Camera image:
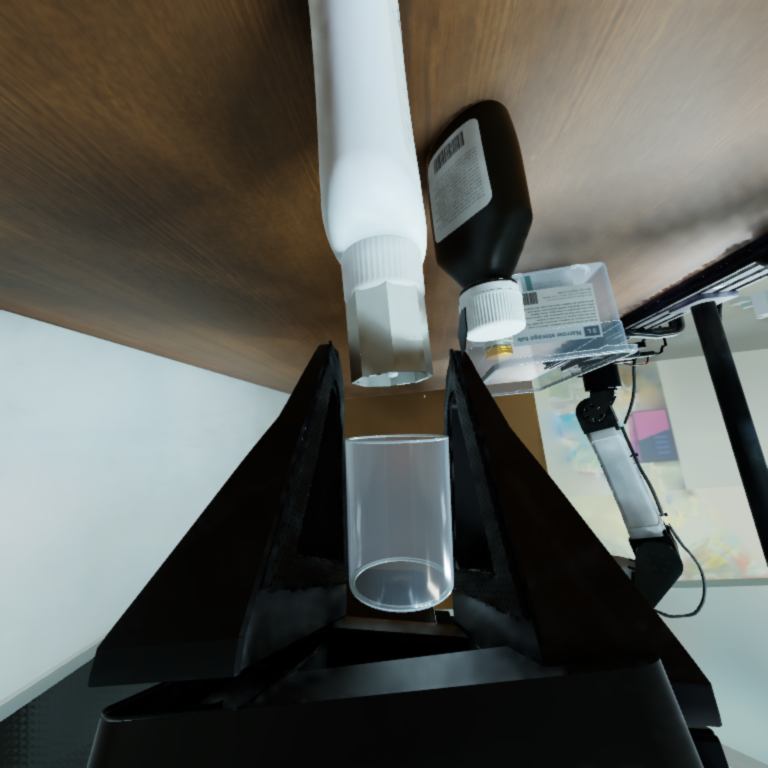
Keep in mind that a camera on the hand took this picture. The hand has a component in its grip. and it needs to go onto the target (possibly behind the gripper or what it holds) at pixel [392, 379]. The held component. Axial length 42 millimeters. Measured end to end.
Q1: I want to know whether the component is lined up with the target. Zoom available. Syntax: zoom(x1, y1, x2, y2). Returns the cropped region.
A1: zoom(210, 330, 540, 660)
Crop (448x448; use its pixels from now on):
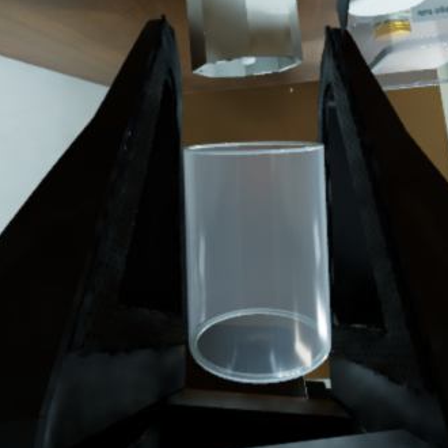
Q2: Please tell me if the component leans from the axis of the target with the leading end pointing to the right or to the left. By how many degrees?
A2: right, 3.6 degrees
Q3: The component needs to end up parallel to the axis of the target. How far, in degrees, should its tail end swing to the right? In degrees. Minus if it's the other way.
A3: 3.6
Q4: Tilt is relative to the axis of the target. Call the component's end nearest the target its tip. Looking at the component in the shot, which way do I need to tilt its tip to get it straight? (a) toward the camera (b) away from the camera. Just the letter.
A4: b
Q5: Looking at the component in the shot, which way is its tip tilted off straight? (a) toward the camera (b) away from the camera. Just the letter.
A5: a
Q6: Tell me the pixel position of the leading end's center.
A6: (253, 145)
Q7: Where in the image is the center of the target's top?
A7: (248, 67)
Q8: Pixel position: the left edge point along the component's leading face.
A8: (184, 147)
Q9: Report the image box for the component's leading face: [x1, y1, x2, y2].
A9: [183, 141, 323, 150]
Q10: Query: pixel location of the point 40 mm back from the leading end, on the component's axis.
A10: (259, 334)
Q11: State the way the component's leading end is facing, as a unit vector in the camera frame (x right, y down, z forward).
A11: [-0.03, -0.99, 0.11]
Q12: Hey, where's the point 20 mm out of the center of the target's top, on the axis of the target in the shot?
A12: (256, 155)
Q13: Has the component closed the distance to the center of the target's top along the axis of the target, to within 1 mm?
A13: no
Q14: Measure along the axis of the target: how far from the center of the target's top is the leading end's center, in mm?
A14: 17.7 mm
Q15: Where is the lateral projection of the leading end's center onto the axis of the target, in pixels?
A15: (255, 145)
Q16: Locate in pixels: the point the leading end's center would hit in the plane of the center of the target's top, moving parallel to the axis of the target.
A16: (245, 67)
